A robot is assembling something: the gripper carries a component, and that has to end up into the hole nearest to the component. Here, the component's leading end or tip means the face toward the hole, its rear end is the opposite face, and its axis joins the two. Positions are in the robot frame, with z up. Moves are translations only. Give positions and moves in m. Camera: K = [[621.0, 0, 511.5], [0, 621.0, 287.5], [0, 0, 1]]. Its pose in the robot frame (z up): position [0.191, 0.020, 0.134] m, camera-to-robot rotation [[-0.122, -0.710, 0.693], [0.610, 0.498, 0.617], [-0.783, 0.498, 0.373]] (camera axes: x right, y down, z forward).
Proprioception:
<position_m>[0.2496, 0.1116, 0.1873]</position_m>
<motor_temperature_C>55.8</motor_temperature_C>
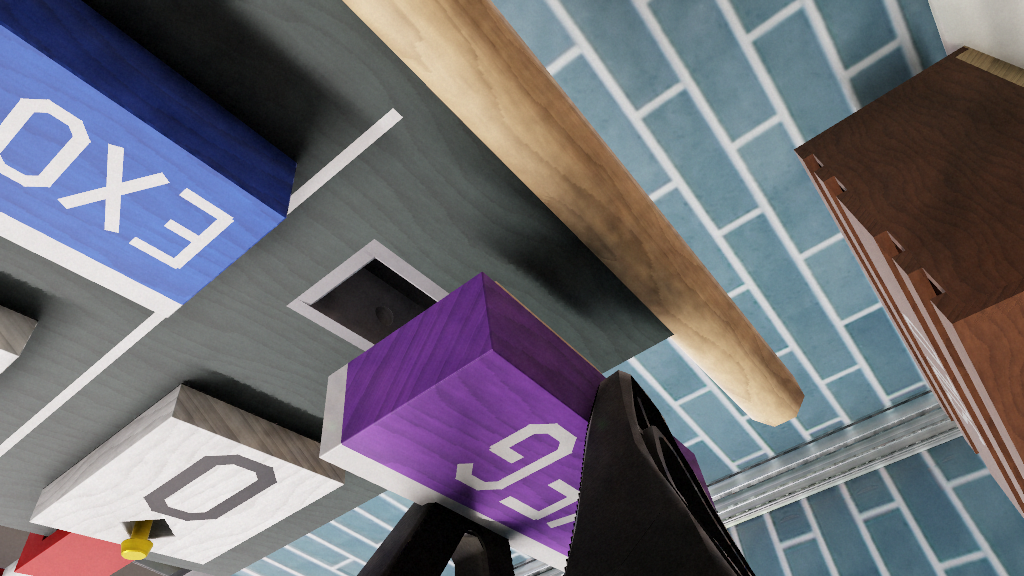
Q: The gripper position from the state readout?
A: [0.2496, 0.1116, 0.1873]
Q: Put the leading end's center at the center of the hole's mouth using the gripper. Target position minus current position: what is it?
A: [0.0142, -0.0094, 0.0239]
